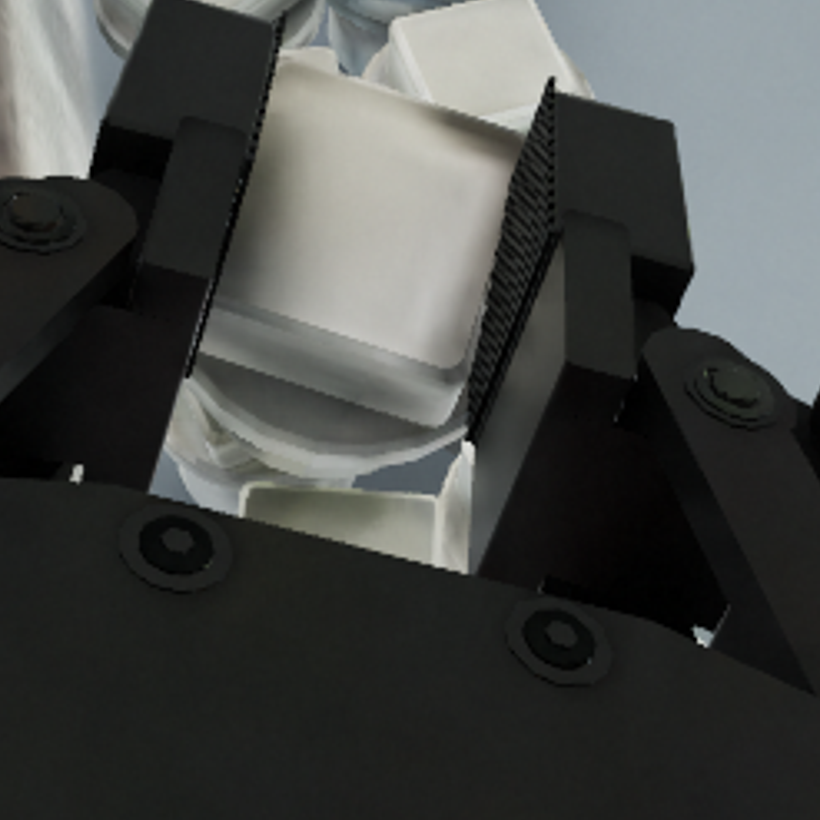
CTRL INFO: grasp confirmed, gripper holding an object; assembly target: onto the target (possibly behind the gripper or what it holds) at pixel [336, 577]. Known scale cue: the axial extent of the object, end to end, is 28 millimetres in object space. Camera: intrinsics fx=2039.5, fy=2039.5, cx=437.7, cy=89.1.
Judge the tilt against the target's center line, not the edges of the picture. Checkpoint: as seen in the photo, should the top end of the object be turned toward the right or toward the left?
left

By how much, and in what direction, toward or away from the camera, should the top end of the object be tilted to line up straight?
9° away from the camera

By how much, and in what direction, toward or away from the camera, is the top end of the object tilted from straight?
9° toward the camera

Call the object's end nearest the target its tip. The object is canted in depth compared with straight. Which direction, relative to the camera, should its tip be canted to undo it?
Toward the camera

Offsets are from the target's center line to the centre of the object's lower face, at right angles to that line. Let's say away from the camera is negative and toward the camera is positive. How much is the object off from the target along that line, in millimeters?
-4.6 mm

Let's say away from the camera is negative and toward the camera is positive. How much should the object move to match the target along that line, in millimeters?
+4.6 mm

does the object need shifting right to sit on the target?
yes

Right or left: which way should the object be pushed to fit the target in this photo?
It should be pushed to the right.
